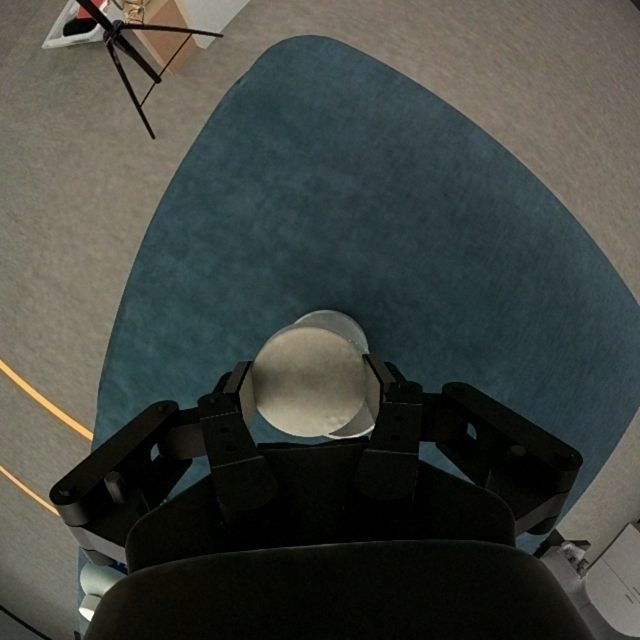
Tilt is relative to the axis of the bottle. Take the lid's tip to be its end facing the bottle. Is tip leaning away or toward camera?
away
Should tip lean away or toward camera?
toward
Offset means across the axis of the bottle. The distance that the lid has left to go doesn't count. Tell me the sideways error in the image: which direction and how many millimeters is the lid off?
Left, 16 mm
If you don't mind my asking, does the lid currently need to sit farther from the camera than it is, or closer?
farther
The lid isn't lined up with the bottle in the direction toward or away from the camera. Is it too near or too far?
Too near
